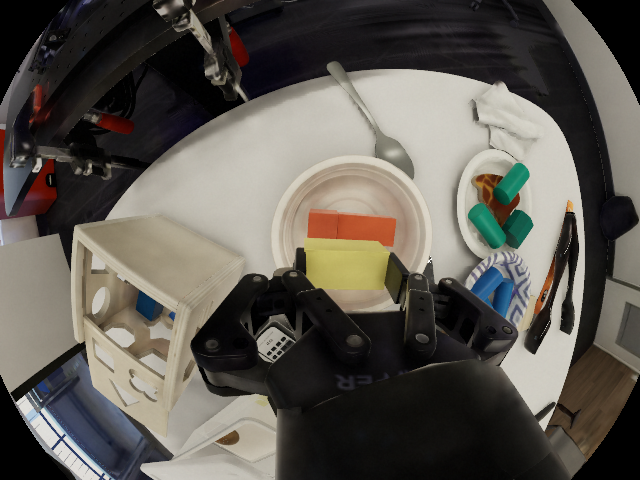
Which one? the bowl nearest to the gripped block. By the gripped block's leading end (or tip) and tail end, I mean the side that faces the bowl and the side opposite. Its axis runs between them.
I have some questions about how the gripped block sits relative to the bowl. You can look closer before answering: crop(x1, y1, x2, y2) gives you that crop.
crop(170, 90, 470, 390)
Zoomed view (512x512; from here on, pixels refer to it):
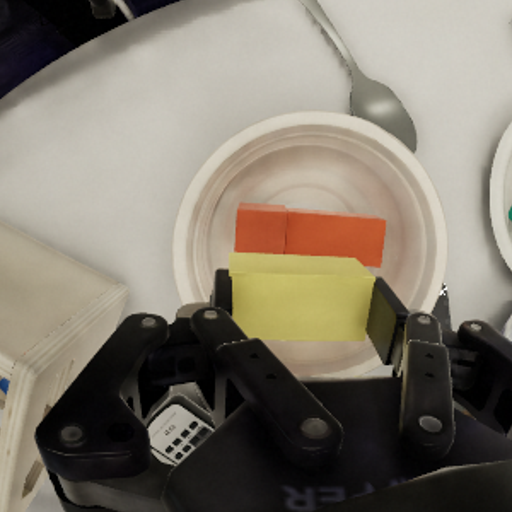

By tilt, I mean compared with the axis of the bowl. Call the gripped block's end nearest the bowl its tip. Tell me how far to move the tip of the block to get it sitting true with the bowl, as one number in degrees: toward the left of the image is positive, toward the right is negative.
-3°

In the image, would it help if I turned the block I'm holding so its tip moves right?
Yes

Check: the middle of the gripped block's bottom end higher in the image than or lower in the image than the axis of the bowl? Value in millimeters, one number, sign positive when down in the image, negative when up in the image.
9

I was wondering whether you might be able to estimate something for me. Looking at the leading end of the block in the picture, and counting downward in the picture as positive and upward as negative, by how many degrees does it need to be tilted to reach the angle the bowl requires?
+7°

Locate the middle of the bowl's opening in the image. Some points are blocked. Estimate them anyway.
(317, 256)

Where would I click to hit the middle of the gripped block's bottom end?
(290, 284)

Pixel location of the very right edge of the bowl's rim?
(436, 255)

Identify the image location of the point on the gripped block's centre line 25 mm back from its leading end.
(300, 305)

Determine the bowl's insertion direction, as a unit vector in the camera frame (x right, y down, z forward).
[-0.01, -0.16, 0.99]

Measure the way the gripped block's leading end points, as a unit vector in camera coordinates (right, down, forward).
[-0.07, -0.27, 0.96]

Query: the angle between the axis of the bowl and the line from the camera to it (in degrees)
13°

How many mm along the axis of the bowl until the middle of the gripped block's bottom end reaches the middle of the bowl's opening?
Hard to tell when looking along the axis: roughly 8 to 31 mm. A look from the side would help.

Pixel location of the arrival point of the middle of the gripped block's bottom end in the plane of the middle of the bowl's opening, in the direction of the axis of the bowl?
(286, 272)

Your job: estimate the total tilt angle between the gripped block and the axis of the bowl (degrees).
7°
